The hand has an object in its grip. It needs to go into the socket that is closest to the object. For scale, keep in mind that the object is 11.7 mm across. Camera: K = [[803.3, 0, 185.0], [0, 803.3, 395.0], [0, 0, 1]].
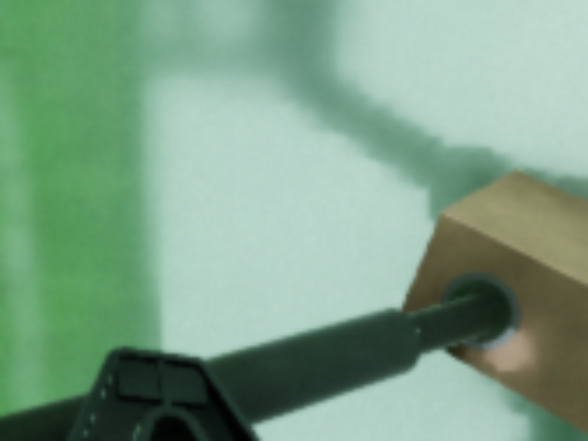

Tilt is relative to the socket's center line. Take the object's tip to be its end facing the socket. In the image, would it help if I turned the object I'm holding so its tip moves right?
No
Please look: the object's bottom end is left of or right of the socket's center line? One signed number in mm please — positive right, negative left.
1.3
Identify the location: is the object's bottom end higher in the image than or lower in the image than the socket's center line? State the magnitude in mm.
higher, 0.9 mm
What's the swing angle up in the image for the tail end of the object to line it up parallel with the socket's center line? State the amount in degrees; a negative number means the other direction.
-3
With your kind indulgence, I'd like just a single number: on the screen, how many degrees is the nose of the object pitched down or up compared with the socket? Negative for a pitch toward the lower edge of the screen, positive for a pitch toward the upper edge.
-3°
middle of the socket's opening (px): (479, 311)
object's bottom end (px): (479, 315)
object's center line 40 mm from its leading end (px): (322, 363)
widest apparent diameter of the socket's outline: 67 px
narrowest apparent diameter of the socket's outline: 60 px
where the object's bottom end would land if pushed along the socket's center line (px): (486, 309)
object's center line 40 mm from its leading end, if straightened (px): (373, 399)
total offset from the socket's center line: 1.6 mm
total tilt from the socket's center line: 15 deg
